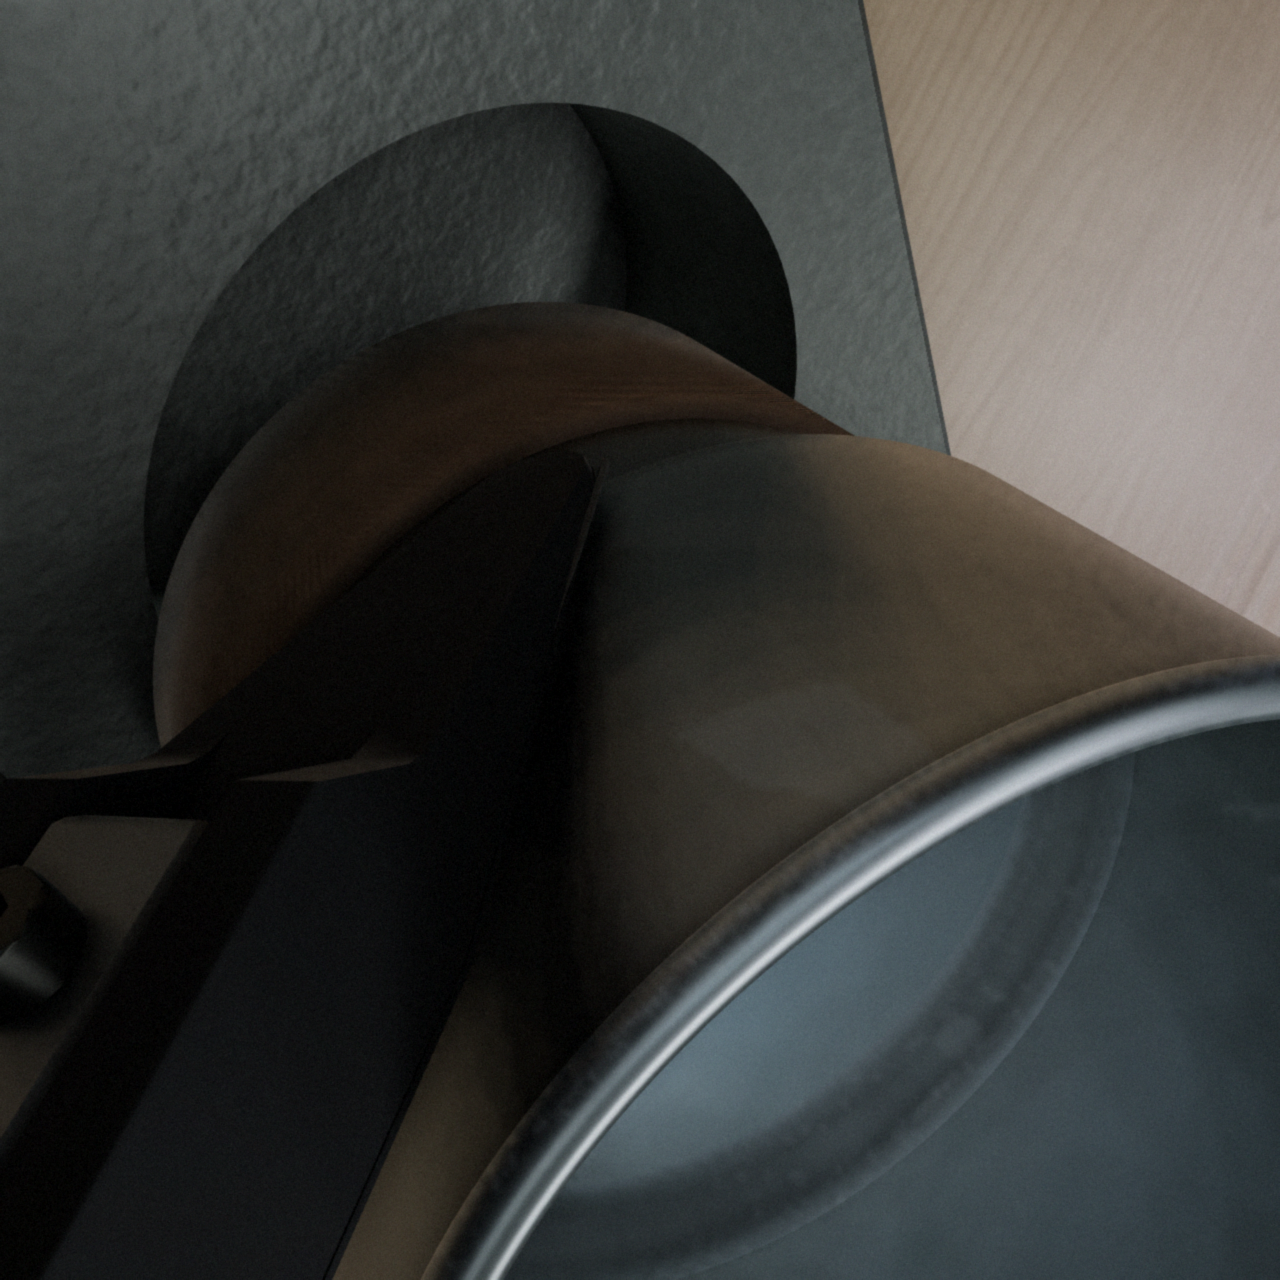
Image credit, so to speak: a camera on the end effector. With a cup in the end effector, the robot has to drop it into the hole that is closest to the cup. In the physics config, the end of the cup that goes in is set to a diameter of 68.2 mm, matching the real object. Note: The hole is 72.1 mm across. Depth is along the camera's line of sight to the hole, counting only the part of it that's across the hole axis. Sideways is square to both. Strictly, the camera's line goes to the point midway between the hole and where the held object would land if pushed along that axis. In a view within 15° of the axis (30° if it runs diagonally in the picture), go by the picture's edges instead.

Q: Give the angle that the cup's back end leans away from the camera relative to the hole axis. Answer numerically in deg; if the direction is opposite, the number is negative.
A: -12
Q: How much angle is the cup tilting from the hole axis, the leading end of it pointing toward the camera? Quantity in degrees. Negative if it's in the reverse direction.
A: -12
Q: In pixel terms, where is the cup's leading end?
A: x=513, y=646
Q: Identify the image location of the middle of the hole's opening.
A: x=507, y=476
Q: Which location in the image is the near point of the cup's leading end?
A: x=263, y=418
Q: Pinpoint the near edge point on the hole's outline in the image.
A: x=269, y=233
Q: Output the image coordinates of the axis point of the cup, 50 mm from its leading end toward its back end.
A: x=762, y=949
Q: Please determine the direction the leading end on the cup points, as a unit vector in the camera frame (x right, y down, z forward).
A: [-0.42, -0.43, 0.80]
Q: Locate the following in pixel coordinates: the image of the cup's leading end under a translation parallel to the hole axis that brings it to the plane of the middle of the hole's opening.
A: x=463, y=595
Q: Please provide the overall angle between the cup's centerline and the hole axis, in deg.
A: 12°
